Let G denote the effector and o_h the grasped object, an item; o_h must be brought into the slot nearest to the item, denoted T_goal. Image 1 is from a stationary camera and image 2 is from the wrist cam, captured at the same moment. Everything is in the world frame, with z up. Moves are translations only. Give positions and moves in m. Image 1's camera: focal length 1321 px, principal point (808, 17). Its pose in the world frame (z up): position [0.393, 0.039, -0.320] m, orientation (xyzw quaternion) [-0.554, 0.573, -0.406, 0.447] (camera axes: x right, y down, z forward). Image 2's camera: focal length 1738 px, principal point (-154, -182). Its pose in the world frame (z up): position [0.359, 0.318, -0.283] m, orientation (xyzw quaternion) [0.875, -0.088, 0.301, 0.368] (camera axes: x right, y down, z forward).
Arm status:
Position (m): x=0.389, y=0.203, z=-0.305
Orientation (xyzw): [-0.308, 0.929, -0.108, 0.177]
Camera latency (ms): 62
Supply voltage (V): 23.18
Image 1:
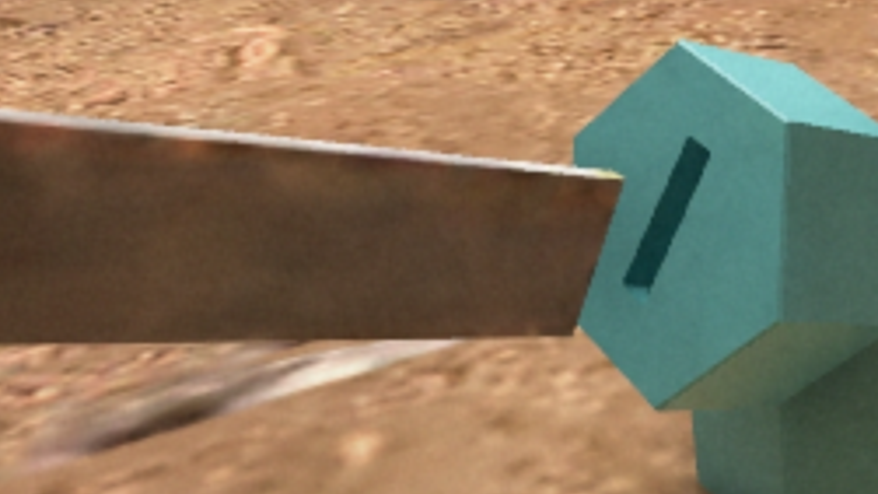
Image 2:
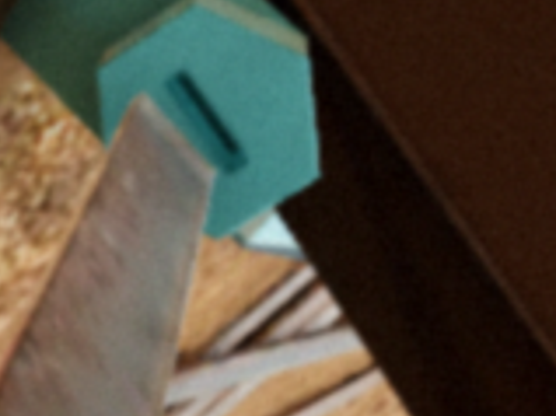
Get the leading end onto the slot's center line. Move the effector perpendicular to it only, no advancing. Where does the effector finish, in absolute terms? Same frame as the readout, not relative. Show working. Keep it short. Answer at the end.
Now at x=0.389, y=0.203, z=-0.305
Move by x=0.003, y=0.001, z=0.004
x: 0.389 + 0.003 = 0.392
y: 0.203 + 0.001 = 0.204
z: -0.305 + 0.004 = -0.301
Answer: x=0.392, y=0.204, z=-0.301

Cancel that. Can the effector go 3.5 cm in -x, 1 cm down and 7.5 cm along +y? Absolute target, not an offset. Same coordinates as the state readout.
x=0.354, y=0.278, z=-0.315
